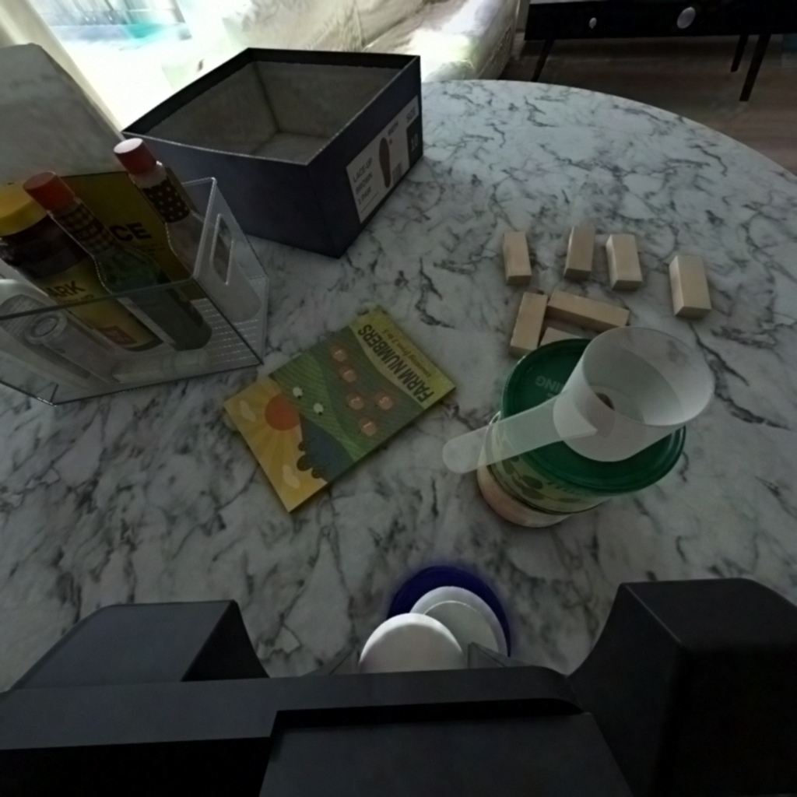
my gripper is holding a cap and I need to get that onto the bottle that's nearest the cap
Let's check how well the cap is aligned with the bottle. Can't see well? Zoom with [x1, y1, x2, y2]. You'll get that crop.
[270, 477, 590, 797]
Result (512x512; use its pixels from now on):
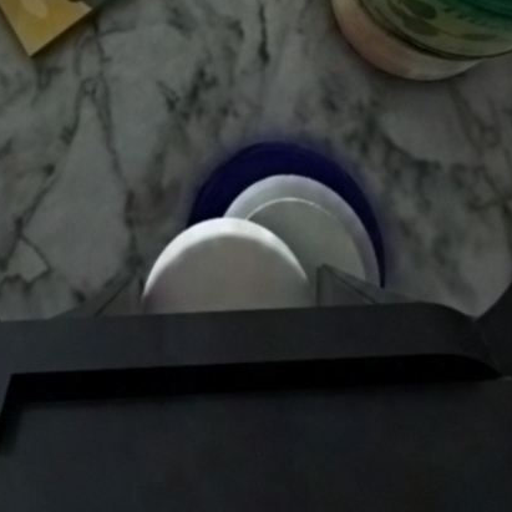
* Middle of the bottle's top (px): (295, 281)
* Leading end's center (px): (228, 320)
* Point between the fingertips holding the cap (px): (224, 285)
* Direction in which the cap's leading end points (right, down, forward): [-0.02, 0.33, 0.94]
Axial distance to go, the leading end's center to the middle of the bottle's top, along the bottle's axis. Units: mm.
Hard to tell from nearly end-on: probably 11 to 31 mm. A look from the side would settle it.
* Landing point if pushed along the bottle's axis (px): (231, 308)
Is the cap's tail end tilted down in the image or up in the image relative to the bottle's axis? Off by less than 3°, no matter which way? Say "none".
Down
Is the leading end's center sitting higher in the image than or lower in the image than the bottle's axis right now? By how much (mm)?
6.3 mm lower
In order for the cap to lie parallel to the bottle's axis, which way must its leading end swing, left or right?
Right
